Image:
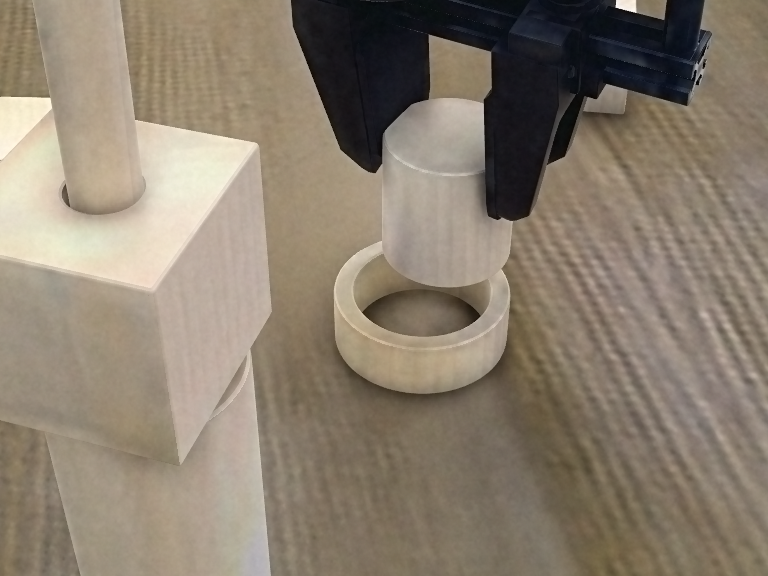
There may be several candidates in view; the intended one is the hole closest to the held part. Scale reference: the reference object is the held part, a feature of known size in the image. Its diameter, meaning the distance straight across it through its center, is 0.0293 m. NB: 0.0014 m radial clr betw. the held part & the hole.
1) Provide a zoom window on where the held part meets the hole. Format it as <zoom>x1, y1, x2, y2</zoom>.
<zoom>280, 80, 660, 460</zoom>
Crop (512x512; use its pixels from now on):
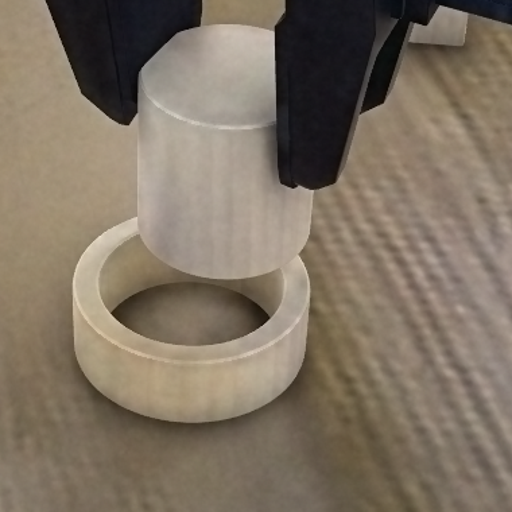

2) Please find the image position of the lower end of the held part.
(223, 223)

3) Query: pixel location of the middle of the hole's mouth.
(191, 280)

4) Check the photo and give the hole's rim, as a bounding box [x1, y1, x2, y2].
[97, 221, 284, 344]

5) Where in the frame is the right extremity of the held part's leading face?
(309, 226)

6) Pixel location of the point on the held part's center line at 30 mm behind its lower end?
(230, 76)

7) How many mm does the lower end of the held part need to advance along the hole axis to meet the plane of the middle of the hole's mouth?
13.9 mm

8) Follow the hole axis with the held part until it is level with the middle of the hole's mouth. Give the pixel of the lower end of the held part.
(220, 285)

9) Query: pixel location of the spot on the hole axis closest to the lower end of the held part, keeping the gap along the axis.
(193, 218)

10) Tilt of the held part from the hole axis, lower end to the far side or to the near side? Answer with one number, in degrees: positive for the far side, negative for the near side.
+1

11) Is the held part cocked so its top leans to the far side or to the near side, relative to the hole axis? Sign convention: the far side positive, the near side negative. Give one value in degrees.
-1

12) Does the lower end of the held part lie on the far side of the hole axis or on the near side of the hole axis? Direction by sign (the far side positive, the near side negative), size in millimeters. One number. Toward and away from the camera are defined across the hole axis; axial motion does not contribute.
-1.1

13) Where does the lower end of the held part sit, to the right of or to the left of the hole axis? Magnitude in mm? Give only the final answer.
right, 5.2 mm

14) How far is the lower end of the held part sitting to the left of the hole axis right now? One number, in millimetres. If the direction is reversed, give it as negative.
-5.2

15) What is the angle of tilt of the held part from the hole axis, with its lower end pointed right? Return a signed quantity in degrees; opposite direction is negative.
0
